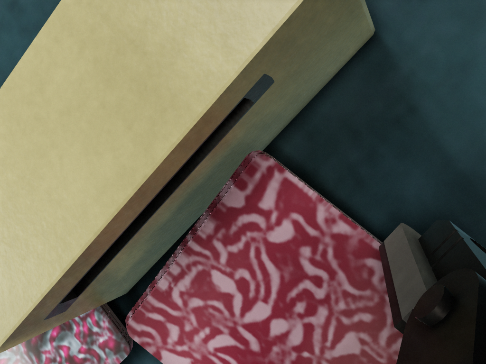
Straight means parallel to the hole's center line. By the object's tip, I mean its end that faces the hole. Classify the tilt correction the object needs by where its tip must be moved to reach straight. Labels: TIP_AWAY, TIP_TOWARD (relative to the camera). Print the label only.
TIP_AWAY

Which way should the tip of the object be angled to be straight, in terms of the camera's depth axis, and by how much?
Away from the camera, 8°

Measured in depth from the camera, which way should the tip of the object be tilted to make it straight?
Away from the camera

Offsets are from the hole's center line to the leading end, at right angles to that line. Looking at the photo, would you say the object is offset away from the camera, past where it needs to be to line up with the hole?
Yes

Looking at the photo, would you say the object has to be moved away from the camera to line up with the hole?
No

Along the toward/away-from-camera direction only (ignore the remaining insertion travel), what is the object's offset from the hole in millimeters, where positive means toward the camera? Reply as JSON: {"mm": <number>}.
{"mm": -15}

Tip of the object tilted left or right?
Left

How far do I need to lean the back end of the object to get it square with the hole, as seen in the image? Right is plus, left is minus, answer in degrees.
-11°

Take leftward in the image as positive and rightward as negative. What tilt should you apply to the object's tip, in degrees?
-11°

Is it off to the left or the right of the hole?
right

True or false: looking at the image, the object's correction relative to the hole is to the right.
False

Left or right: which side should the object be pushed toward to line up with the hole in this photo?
left
